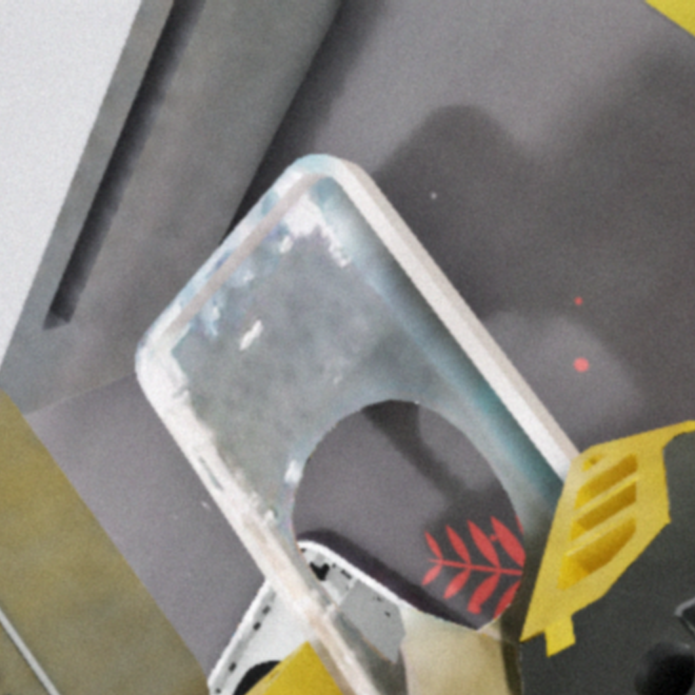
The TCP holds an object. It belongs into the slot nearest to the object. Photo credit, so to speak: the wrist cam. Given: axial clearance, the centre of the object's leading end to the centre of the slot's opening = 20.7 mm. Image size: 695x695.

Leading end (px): [221, 257]
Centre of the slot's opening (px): [117, 177]
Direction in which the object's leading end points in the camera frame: [-0.58, -0.80, 0.14]
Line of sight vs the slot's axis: 58 degrees
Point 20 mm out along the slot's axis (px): [191, 232]
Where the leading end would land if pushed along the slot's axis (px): [153, 207]
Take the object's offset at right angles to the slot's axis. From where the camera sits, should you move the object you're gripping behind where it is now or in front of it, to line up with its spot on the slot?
In front
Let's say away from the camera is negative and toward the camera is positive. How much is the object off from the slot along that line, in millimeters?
-19 mm
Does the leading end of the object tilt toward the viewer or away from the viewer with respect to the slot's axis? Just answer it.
Away
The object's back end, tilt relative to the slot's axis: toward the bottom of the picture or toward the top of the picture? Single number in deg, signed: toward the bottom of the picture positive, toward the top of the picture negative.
17
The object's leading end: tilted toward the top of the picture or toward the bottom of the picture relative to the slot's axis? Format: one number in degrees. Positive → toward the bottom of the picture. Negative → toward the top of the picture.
-17
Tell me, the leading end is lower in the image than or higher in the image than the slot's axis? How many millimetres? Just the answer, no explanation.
0 mm
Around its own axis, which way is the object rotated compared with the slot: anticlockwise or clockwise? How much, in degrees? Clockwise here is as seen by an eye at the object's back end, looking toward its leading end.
Anticlockwise, 1 degree
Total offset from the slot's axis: 19 mm
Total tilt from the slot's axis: 18 degrees
